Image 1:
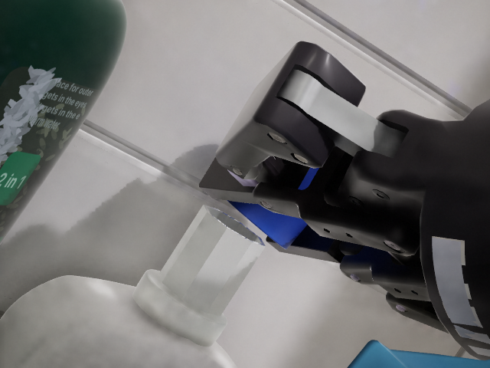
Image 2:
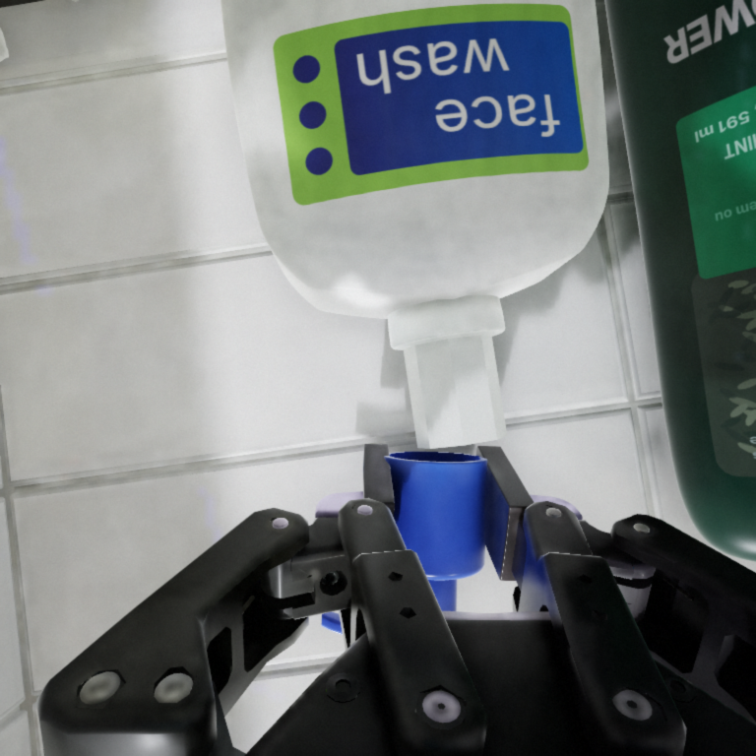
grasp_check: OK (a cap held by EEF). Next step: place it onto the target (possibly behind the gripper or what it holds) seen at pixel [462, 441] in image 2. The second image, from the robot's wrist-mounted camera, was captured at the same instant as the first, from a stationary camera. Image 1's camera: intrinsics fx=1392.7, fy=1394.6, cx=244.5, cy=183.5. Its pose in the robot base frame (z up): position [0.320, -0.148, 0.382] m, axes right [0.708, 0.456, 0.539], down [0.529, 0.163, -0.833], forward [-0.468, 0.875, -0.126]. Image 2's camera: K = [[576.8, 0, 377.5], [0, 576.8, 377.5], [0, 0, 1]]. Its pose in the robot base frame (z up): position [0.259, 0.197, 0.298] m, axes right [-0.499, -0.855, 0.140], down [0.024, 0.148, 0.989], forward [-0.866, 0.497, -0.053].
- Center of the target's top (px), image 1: (234, 225)
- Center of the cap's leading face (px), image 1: (252, 221)
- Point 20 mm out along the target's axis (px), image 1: (266, 175)
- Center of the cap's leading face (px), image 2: (434, 456)
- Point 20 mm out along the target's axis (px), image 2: (472, 513)
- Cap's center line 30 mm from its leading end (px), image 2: (432, 561)
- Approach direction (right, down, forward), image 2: [-0.14, -0.99, 0.05]
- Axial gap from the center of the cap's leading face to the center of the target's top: 3.3 mm
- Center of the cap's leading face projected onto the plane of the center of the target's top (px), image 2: (433, 444)
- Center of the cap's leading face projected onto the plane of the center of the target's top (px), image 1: (247, 229)
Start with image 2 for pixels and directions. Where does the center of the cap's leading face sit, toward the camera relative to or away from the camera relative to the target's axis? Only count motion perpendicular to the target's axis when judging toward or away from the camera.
Away
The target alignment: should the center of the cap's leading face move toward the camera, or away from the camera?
Toward
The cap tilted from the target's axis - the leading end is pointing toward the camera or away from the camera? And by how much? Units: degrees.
Toward, 0.3°
